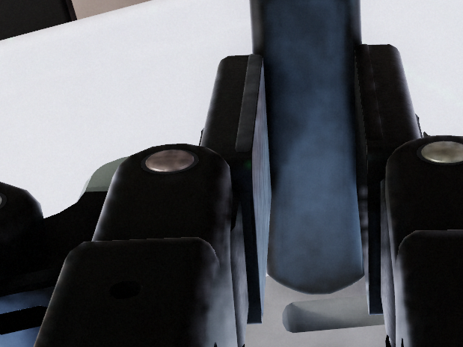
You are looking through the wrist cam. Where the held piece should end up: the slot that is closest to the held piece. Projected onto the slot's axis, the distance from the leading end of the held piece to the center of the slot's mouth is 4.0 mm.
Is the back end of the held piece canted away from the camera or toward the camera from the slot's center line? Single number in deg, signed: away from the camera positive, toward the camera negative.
-1

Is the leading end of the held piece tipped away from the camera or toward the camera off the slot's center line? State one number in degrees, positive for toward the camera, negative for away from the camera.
-1

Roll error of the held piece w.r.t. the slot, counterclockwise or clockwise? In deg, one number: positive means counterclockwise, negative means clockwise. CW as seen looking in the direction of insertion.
-3

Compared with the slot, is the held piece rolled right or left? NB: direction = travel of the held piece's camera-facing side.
left

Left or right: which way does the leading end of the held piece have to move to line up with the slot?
right

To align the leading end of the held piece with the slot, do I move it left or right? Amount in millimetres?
right, 4 mm

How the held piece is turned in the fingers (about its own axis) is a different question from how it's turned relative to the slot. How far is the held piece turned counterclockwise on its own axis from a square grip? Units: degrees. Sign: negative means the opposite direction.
-2

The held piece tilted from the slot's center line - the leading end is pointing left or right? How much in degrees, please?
left, 3°

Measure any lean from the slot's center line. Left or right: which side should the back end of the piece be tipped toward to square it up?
Left

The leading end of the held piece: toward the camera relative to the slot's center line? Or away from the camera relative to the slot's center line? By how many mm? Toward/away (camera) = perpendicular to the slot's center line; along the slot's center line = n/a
away, 1 mm
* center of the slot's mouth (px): [348, 312]
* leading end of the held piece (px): [318, 292]
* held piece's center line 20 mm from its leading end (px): [313, 179]
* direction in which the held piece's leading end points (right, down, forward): [0.05, 0.87, 0.48]
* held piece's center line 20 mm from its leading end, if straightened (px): [306, 178]
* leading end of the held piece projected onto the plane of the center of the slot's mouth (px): [320, 312]
